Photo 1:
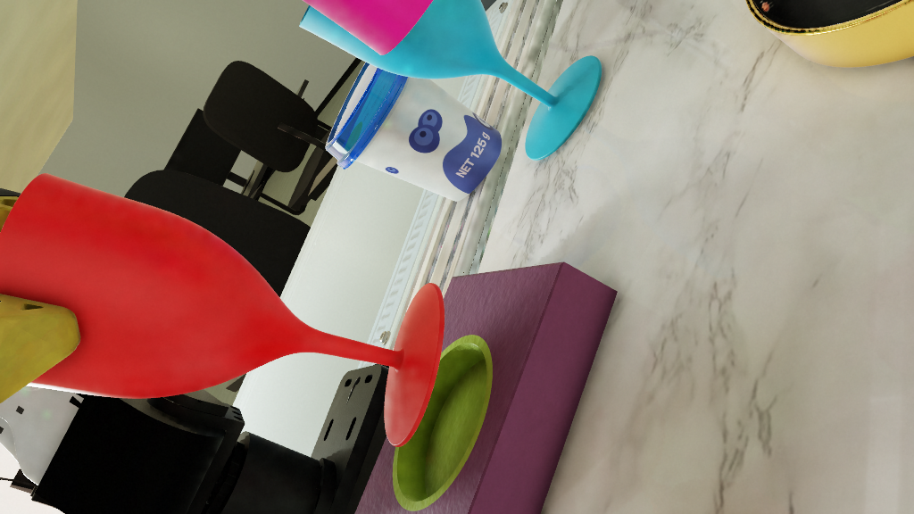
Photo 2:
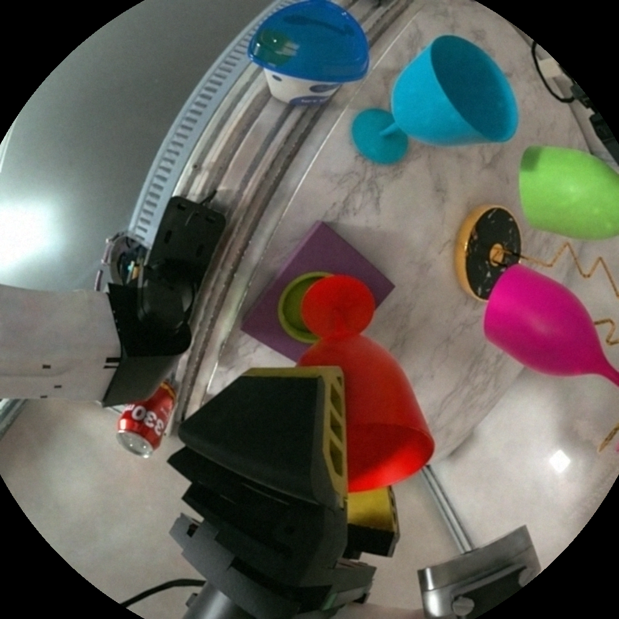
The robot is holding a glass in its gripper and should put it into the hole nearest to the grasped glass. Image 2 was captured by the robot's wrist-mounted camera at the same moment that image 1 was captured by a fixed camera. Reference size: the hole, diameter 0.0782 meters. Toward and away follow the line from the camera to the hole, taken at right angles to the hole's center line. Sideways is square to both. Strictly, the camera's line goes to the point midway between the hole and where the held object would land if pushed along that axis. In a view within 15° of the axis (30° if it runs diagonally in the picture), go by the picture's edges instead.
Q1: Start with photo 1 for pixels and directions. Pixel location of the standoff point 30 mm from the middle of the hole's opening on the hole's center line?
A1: (384, 395)
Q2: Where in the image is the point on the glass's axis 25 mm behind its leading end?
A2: (362, 351)
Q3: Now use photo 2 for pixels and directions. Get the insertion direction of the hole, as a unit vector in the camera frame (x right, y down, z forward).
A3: [-0.15, -0.39, 0.91]
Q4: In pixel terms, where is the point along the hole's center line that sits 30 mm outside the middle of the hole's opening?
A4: (322, 321)
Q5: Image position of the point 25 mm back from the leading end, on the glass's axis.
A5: (339, 322)
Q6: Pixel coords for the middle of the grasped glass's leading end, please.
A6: (338, 309)
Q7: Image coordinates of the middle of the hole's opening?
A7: (317, 309)
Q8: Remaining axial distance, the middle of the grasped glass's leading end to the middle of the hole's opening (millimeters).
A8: 25.3 mm
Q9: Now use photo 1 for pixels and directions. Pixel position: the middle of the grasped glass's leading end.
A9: (414, 363)
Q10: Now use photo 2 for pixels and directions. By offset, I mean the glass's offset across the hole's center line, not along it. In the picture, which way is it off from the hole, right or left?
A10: right
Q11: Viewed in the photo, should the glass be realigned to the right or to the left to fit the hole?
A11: Left
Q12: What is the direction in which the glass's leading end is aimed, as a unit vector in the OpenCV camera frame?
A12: [0.05, -0.47, 0.88]
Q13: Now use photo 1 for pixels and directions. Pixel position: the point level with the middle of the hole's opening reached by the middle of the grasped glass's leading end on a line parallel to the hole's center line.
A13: (460, 384)
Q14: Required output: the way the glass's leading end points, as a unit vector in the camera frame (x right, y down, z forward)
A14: [0.92, 0.25, 0.29]
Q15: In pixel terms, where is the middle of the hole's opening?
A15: (439, 418)
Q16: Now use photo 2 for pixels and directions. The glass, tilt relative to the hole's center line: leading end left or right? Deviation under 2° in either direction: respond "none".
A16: Right
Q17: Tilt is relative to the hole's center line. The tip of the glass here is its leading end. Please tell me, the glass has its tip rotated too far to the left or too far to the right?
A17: Too far to the right.
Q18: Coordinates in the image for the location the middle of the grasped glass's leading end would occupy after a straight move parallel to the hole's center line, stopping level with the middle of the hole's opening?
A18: (332, 301)
